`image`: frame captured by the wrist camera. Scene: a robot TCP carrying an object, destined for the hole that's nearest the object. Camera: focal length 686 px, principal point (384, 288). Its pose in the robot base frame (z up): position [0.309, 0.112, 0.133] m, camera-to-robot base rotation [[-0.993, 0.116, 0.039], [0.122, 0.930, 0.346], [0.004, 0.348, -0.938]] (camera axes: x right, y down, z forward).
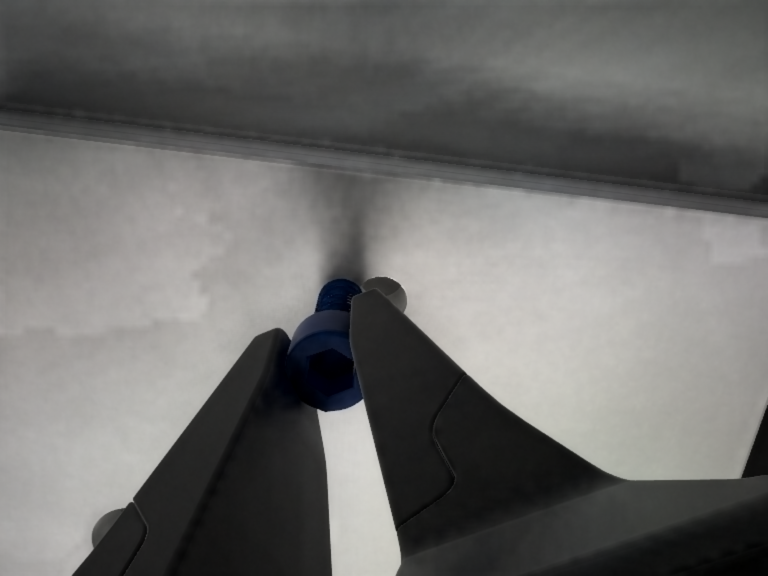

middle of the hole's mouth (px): (381, 301)
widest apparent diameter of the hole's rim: 51 px
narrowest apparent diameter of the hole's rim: 47 px
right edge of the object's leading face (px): (364, 300)
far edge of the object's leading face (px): (340, 320)
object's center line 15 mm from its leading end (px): (336, 333)
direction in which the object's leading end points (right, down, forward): [0.00, -0.34, 0.94]
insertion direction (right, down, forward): [0.00, -0.35, 0.94]
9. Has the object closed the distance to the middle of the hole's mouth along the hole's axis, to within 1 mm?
yes
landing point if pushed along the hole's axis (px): (341, 297)
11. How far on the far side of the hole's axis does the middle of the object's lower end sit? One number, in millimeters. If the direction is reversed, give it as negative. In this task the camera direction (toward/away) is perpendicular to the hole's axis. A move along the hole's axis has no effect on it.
0.0
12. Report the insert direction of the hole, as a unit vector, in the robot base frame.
[0.00, 0.00, -1.00]
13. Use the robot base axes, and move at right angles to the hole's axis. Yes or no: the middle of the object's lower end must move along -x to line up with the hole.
yes
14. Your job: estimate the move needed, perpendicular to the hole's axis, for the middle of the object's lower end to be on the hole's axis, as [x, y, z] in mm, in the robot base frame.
[-6.9, 1.5, 0.0]
